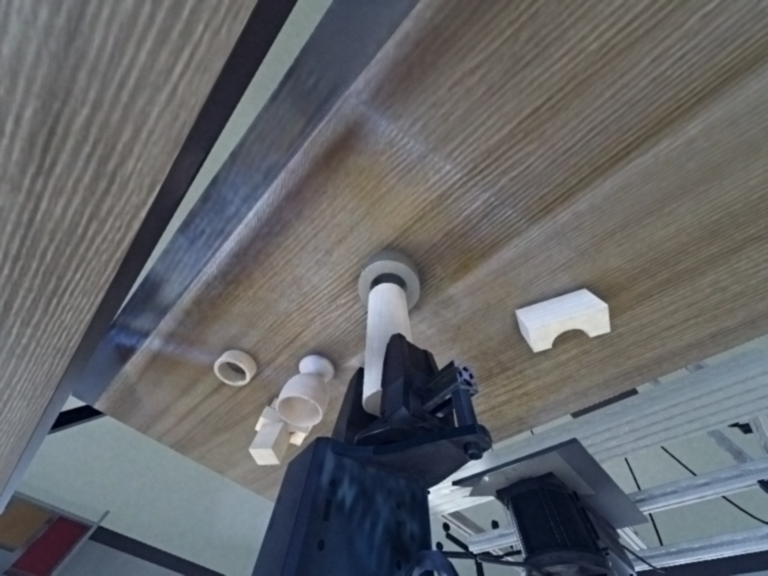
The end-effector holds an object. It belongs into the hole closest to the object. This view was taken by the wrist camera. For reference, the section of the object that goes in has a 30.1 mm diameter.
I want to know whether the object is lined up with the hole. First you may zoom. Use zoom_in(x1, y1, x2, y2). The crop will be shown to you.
zoom_in(320, 240, 430, 350)
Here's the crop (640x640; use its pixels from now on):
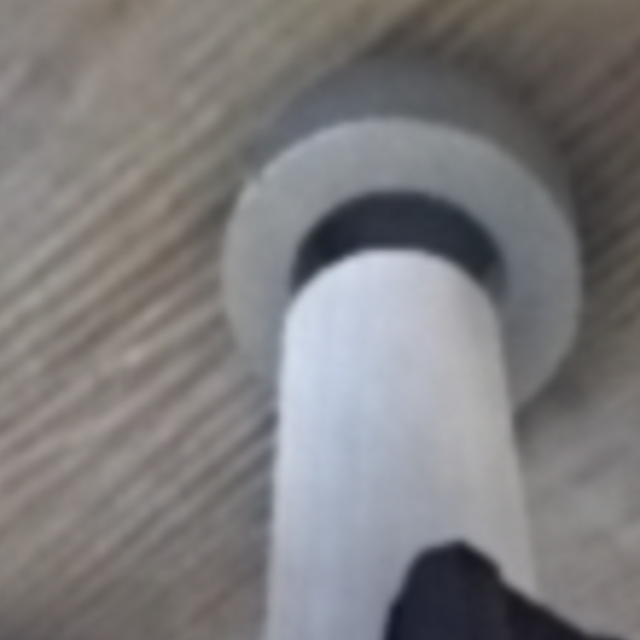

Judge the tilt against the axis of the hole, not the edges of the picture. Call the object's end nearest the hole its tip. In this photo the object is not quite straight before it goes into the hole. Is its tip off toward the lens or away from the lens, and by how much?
Toward the lens, 7°

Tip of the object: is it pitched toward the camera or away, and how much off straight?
Toward, 7°

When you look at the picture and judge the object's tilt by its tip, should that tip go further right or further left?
The tip should go further right.

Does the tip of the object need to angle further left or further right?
Further right

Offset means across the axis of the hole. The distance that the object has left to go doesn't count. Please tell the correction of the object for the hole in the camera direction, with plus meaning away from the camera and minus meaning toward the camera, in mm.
-3.4 mm

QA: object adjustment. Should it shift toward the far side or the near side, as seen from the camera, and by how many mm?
Near side, 3.4 mm
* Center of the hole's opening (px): (399, 291)
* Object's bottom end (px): (390, 338)
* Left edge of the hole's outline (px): (289, 278)
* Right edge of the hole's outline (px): (509, 304)
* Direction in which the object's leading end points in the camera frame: [-0.02, -0.56, 0.83]
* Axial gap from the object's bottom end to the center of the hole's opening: 8.2 mm
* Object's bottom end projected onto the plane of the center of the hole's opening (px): (394, 311)
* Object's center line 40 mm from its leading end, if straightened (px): (371, 506)
